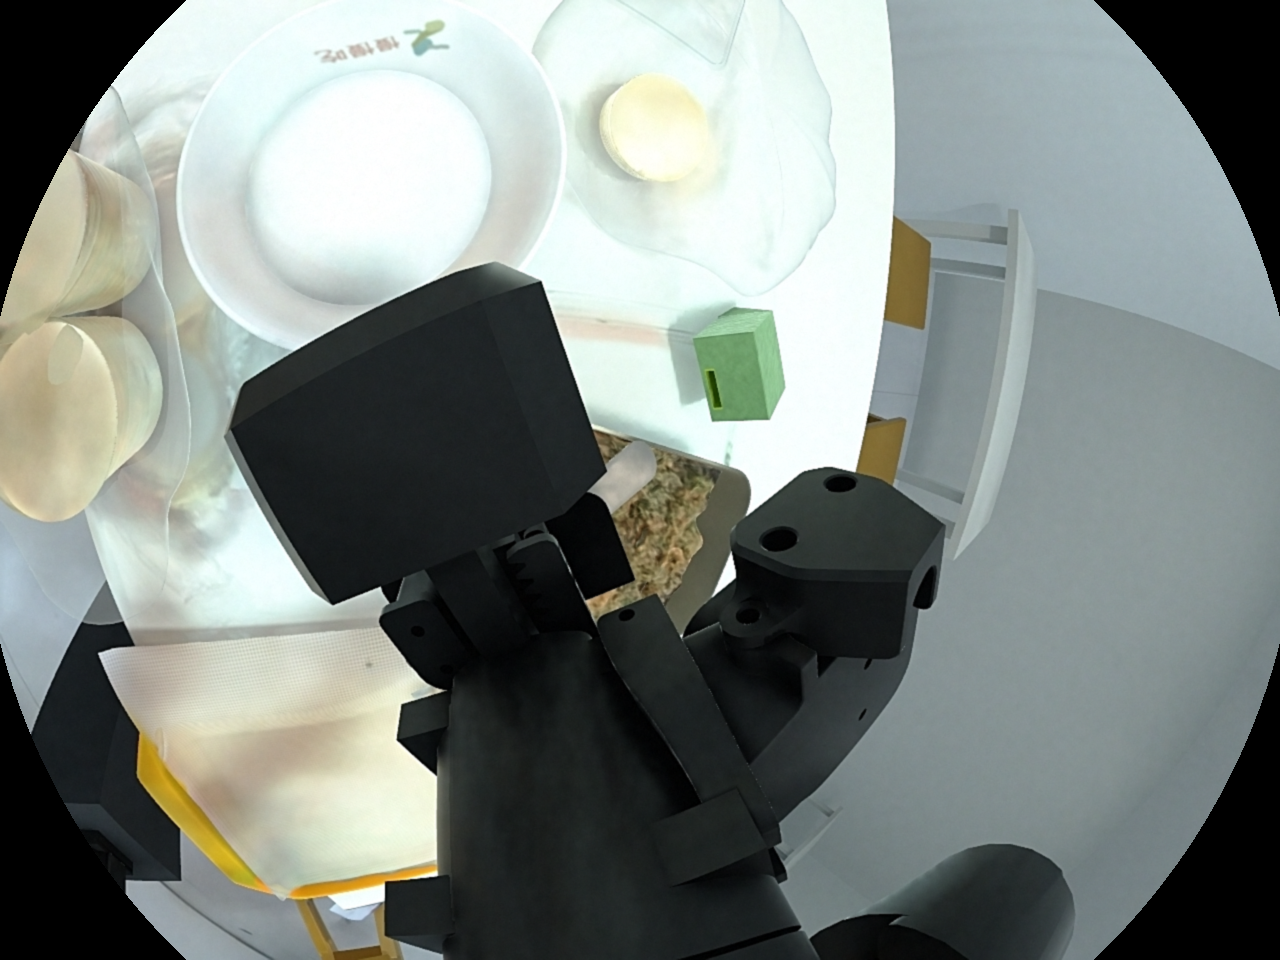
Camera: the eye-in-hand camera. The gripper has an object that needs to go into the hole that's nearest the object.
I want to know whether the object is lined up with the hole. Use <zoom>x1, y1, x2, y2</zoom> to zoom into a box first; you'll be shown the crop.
<zoom>540, 320, 730, 510</zoom>
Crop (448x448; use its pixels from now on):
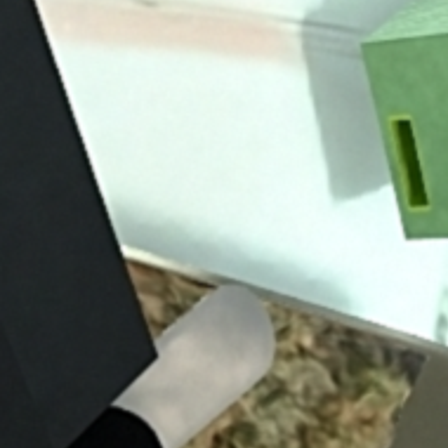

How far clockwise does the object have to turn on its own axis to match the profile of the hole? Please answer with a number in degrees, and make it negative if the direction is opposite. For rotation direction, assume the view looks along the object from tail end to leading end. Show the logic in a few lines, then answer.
Across its leading end, its midline runs from [252, 288] to [277, 331]
Matched to the hole, that would run from [259, 287] to [270, 332]
So it's rolled about 19° counterclockwise
Answer: +19

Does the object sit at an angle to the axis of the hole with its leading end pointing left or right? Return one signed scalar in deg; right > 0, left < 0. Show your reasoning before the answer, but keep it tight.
Leading end at [265, 310]
30 mm back along its center line: [183, 381]
If it were straight, that would be at [198, 387]
The difference has a component of 16.7 px left
At about 4.77 px/mm, that's 16.7 / 4.77 = 3.5 mm
Its tail end leans asin(3.5 / 30) = 7° that way, so its leading end points right
Answer: +7

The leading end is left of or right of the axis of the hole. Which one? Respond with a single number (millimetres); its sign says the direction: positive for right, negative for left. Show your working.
Leading end at [265, 310], hole at [409, 163]
Gap along the axis ≈ 85.1 mm
Pushed straight in, it lands at [396, 157]
Its miss has a component of 13.5 px left
Scale that way ≈ 3.51 px/mm
Offset = 13.5 / 3.51 = 3.8 mm
Answer: -3.8
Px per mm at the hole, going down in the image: 3.3
